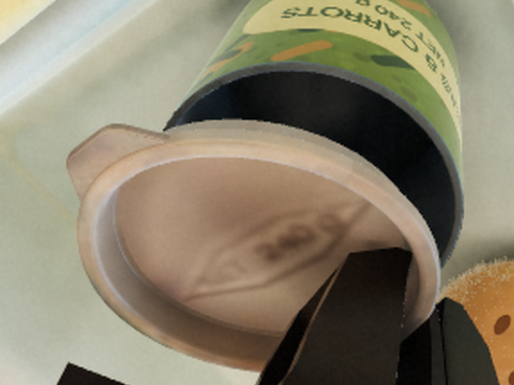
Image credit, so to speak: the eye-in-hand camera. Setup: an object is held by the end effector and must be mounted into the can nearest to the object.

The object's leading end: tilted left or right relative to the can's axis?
Left
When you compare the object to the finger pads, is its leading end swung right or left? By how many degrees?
Left, 5 degrees
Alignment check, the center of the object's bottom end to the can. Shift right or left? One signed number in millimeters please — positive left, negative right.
-5.4
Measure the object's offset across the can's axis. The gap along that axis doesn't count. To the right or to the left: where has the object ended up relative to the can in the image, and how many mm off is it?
To the left, 5.4 mm
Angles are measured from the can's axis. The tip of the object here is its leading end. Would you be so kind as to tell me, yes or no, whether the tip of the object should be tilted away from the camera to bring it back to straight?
Yes
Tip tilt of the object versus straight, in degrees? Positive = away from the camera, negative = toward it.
-8°
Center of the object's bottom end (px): (263, 242)
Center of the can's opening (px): (302, 210)
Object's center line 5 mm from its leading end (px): (259, 263)
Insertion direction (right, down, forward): [0.17, -0.63, 0.76]
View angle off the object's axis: 50 degrees
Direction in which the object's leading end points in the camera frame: [0.10, -0.75, 0.66]
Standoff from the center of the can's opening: 12.4 mm
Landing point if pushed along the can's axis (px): (276, 204)
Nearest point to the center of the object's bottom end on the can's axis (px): (291, 249)
